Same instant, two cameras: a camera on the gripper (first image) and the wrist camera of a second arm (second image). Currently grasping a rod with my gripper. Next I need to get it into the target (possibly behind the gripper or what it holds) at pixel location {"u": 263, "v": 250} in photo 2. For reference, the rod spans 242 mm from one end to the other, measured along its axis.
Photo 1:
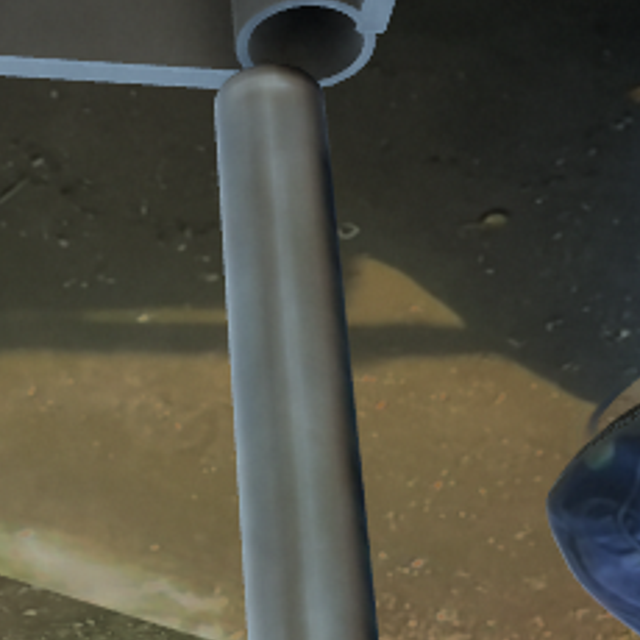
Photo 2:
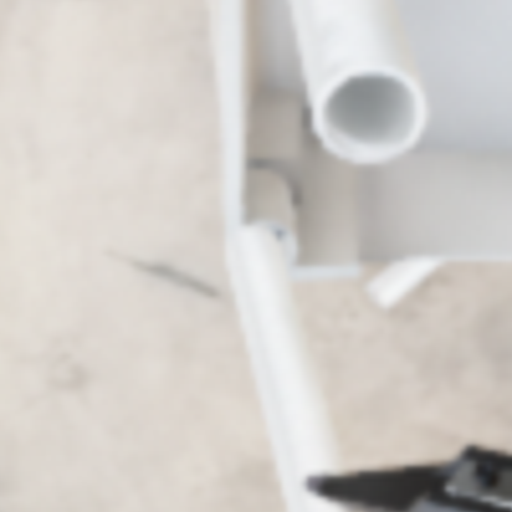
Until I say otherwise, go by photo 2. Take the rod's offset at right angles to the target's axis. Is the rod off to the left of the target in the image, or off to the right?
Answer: It's off to the left.
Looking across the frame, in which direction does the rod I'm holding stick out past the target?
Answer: To the left.
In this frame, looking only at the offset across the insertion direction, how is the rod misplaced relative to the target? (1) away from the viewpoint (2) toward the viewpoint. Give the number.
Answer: 2
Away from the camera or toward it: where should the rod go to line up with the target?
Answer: Away from it
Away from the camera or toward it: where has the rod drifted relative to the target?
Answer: Toward it
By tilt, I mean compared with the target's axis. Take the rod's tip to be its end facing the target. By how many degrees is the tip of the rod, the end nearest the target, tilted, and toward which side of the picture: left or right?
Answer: 4° to the left
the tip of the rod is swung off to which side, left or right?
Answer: left
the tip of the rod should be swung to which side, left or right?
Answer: right
